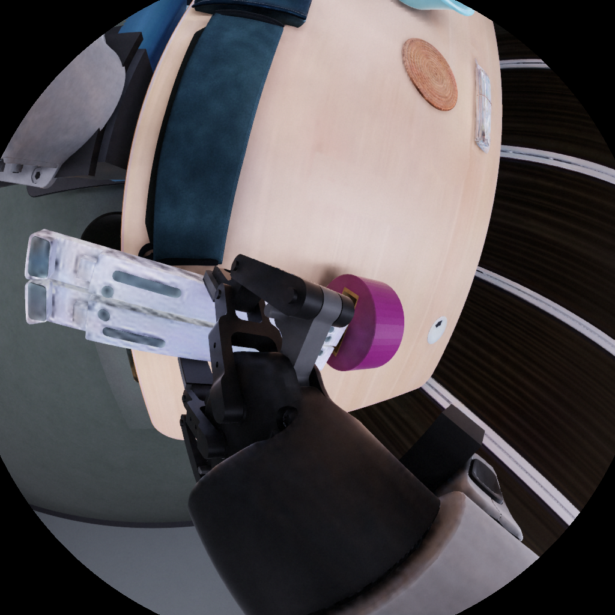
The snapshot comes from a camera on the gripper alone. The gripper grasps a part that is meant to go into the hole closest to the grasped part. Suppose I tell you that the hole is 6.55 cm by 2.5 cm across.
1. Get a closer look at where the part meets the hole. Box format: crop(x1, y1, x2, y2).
crop(120, 160, 470, 510)
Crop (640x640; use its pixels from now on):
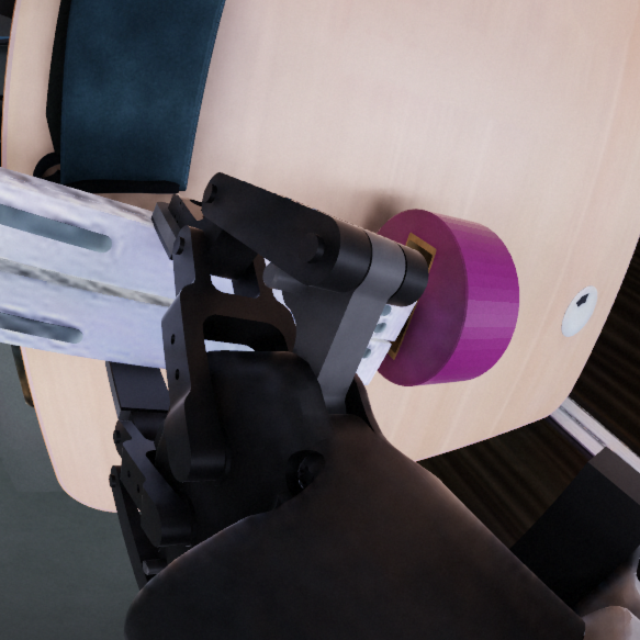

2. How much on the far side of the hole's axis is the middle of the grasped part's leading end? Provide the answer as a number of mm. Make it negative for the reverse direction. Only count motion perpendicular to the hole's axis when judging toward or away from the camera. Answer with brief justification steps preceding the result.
Leading end at [383, 335], hole at [402, 297]
Gap along the axis ≈ 11.0 mm
Pushed straight in, it lands at [398, 335]
Its miss has a component of 2.9 px further from the camera
Scale that way ≈ 1.02 px/mm
Offset = 2.9 / 1.02 = 2.8 mm
Final answer: 2.8

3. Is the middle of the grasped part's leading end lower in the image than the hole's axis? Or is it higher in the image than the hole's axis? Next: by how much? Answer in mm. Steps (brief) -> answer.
Leading end at [383, 335], hole at [402, 297]
Gap along the axis ≈ 11.0 mm
Pushed straight in, it lands at [398, 335]
Its miss has a component of 38.8 px toward the bottom of the picture
Scale that way ≈ 1.66 px/mm
Offset = 38.8 / 1.66 = 23.4 mm
Final answer: 23.4 mm lower

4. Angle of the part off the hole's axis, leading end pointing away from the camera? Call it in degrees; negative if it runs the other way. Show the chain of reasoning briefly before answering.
If it were straight, the part would be seen about 54° from end-on
It's seen about 42° from end-on
Its rear end leans 54 - 42 = 12° nearer to the camera, so its leading end points further from the camera
Final answer: 12

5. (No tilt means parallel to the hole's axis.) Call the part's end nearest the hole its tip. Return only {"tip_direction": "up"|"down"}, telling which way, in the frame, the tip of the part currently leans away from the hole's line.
{"tip_direction": "down"}

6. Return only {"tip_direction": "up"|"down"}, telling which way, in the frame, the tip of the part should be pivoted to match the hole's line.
{"tip_direction": "up"}

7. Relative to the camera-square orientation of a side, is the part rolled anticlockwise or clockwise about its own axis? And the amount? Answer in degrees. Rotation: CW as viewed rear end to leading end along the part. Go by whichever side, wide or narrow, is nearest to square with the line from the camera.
27 degrees clockwise
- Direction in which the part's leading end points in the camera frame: [0.72, 0.21, 0.66]
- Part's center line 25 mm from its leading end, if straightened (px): [346, 335]
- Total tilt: 14 degrees
